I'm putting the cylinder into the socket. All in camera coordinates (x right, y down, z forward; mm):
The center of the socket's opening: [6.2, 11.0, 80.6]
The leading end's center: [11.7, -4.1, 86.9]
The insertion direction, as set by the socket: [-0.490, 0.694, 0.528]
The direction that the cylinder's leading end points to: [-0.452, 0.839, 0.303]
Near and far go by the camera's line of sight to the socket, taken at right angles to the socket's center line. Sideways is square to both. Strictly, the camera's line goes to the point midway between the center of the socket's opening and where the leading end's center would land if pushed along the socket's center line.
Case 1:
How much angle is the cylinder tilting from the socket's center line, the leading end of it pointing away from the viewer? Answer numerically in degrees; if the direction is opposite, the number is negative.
-13
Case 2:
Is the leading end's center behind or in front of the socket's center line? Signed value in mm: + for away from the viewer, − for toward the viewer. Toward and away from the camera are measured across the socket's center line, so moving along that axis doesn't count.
12.9
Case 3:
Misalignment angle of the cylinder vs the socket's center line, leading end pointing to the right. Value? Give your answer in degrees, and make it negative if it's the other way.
8
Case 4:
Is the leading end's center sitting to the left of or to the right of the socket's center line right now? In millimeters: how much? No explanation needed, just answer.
5.9 mm left
